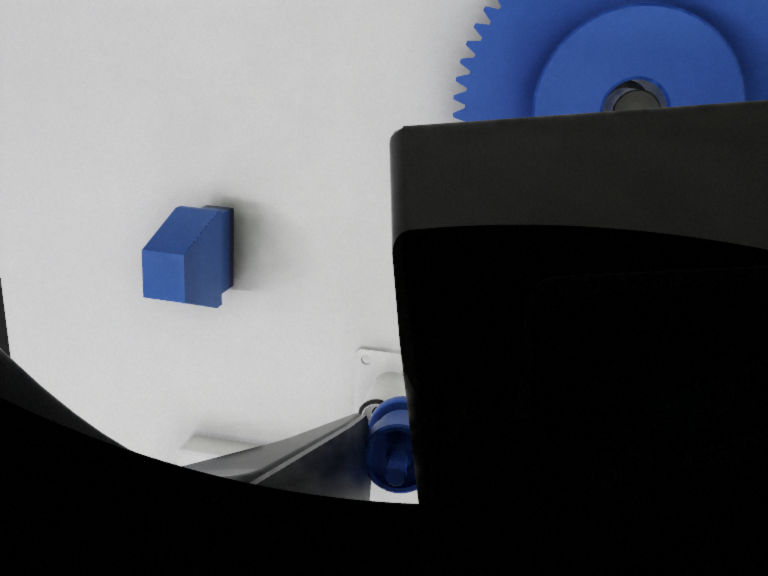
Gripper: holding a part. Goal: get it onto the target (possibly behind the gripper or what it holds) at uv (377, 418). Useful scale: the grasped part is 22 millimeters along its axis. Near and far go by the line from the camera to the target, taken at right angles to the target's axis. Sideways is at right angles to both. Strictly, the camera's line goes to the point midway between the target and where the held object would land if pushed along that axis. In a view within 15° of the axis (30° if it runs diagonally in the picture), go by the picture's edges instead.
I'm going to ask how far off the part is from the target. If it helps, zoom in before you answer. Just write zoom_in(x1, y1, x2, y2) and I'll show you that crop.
zoom_in(330, 360, 490, 520)
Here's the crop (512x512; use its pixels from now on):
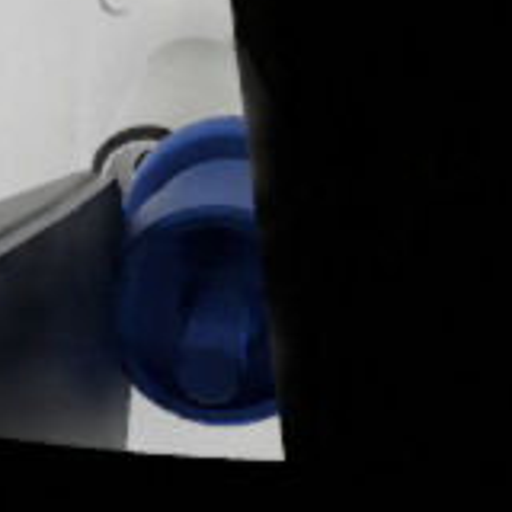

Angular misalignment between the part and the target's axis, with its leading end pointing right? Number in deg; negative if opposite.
-4

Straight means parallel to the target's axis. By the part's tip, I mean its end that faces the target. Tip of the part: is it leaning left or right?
Left.

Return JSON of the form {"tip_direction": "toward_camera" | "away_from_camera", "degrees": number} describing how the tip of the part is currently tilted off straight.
{"tip_direction": "away_from_camera", "degrees": 9}

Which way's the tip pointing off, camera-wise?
Away from the camera.
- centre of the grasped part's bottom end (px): (237, 222)
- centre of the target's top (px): (151, 188)
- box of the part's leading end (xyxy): [124, 113, 351, 329]
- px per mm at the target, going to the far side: 13.6
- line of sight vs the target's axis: 30 degrees
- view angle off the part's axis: 21 degrees
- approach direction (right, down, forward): [0.21, -0.28, 0.94]
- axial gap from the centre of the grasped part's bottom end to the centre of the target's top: 1 mm
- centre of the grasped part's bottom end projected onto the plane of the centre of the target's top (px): (240, 213)
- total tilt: 10 degrees
